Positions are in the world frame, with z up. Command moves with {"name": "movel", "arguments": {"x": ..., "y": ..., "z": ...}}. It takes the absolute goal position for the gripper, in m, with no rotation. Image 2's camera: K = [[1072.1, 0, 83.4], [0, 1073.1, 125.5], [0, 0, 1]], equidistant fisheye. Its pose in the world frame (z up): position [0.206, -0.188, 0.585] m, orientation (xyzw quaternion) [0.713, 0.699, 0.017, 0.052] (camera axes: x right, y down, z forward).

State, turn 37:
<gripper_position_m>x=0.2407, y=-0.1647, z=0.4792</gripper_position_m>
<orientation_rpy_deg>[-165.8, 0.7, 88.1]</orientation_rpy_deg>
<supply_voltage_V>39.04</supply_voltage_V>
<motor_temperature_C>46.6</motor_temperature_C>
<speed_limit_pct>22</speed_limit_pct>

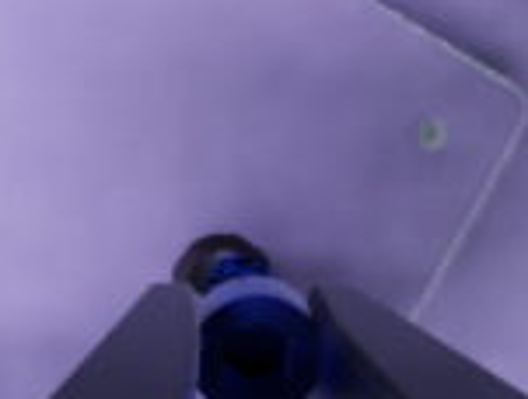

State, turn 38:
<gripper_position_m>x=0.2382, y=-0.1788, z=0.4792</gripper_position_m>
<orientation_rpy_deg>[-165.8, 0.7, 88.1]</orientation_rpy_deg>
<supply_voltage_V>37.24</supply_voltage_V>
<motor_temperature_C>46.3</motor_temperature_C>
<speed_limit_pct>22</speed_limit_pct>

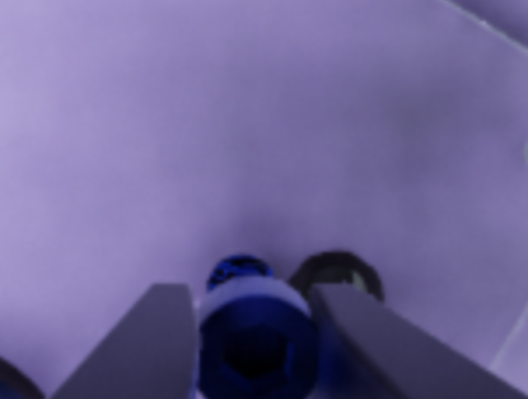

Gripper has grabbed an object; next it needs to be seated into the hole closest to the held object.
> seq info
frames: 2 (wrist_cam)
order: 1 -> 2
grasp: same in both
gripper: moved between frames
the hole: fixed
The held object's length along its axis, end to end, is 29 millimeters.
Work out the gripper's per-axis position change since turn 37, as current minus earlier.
x=-0.0025, y=-0.0141, z=0.0000

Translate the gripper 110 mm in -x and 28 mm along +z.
{"name": "movel", "arguments": {"x": 0.1282, "y": -0.1788, "z": 0.5072}}
